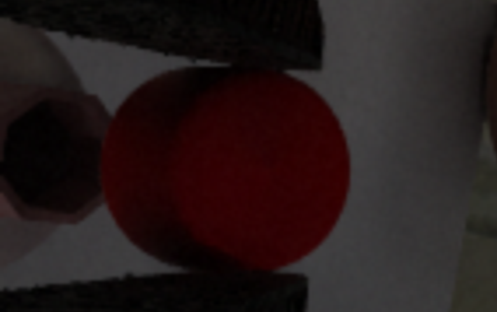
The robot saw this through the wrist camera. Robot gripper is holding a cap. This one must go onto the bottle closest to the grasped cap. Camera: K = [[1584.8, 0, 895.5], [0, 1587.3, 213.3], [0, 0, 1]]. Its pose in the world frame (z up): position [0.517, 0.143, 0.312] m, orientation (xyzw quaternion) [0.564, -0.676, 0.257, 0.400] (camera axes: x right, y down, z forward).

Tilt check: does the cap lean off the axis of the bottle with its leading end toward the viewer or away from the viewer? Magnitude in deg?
Away, 2°
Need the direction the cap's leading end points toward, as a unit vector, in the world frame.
[-0.07, 0.00, -1.00]
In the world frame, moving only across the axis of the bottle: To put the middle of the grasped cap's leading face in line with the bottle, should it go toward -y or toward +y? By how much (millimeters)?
-y, 2.1 mm
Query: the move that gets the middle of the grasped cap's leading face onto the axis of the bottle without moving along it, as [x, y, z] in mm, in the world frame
[-1.9, -2.1, 0.0]
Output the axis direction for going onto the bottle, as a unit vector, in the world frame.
[0.00, 0.00, -1.00]
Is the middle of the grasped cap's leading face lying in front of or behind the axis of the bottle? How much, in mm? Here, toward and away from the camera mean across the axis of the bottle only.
In front, 2.6 mm
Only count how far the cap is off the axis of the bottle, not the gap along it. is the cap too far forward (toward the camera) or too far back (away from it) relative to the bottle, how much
too far forward, 2.6 mm
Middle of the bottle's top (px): x=60, y=156
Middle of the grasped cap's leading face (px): x=192, y=167
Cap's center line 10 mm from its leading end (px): x=241, y=169
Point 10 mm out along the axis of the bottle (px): x=102, y=162
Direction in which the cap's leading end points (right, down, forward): [-0.82, -0.04, 0.57]
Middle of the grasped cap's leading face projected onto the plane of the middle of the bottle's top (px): x=42, y=145
